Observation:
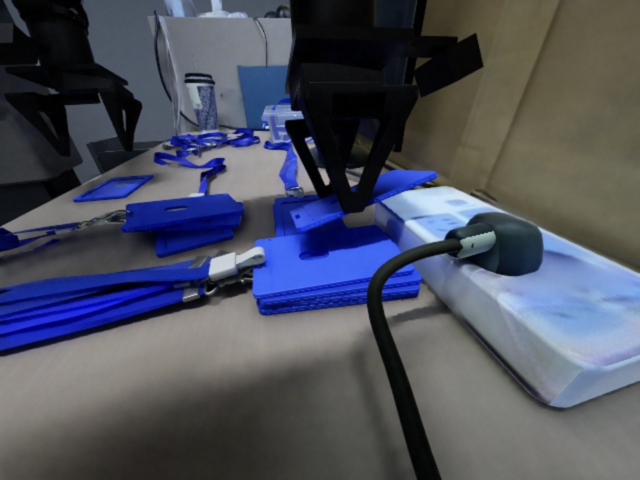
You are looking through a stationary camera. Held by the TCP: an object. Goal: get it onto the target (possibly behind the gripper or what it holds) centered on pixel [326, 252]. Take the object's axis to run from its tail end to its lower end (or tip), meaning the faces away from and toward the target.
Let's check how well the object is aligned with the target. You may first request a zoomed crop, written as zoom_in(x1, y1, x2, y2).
zoom_in(190, 80, 510, 400)
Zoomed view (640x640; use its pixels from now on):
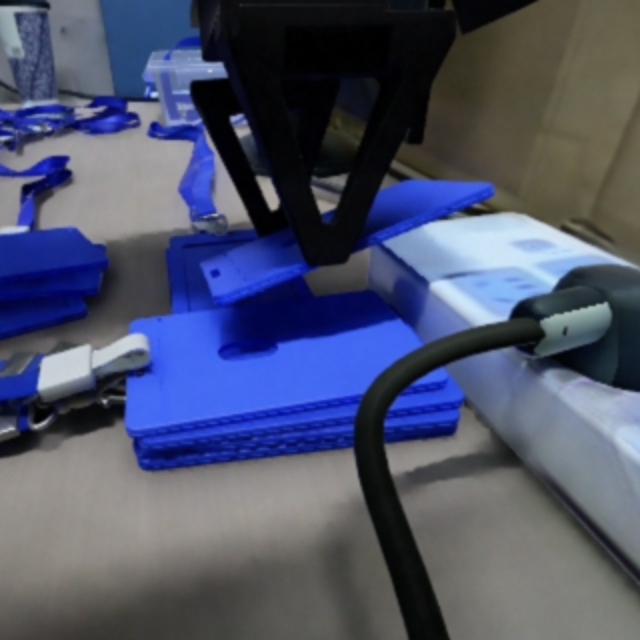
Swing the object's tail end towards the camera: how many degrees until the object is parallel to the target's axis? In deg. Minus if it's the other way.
8
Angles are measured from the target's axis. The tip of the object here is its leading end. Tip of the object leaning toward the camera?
Yes
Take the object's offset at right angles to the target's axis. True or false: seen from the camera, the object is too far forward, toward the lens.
False
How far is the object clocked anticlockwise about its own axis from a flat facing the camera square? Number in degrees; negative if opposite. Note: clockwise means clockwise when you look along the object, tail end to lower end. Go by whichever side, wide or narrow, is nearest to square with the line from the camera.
15
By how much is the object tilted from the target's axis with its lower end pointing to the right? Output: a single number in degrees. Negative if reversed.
19
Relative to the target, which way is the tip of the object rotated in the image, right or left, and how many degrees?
Right, 19 degrees
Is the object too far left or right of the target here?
right
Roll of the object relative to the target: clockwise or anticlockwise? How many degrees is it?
2° anticlockwise
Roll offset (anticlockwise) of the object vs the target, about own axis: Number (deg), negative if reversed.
2
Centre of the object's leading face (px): (331,237)
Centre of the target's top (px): (273,345)
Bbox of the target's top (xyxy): [122, 287, 455, 432]
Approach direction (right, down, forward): [0.03, 0.86, 0.51]
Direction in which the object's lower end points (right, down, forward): [0.34, 0.88, 0.34]
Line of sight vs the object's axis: 77°
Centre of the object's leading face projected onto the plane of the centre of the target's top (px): (328,295)
